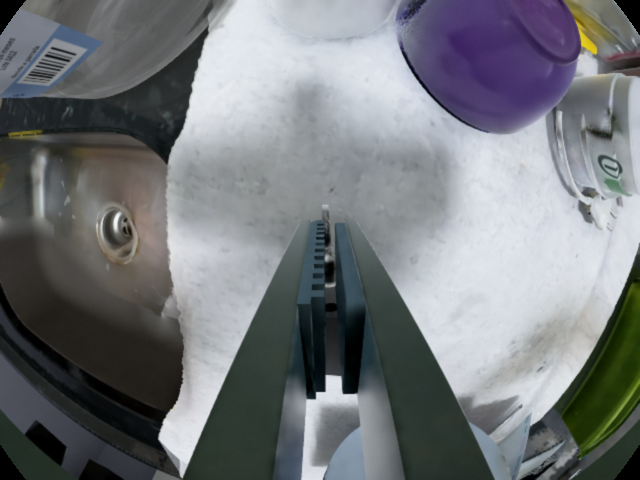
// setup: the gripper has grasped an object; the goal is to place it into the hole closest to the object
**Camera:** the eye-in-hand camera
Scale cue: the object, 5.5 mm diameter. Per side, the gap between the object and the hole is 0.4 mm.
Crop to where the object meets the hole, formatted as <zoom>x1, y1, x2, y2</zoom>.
<zoom>260, 180, 440, 360</zoom>
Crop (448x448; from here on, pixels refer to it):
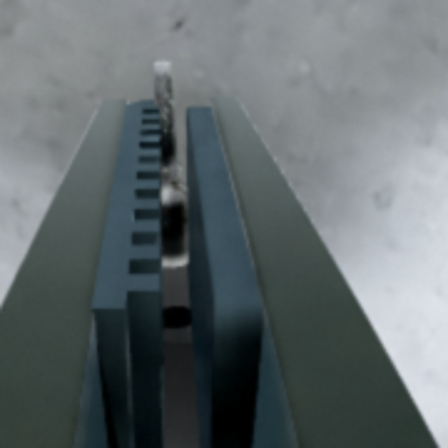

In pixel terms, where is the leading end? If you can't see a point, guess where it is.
(171, 262)

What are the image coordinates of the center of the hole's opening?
(175, 317)

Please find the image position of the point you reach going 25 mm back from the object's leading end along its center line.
(163, 76)

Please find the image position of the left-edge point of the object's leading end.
(150, 263)

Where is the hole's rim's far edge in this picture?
(175, 306)

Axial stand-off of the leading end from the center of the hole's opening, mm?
9.5 mm

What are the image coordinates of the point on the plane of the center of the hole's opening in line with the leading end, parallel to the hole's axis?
(174, 323)
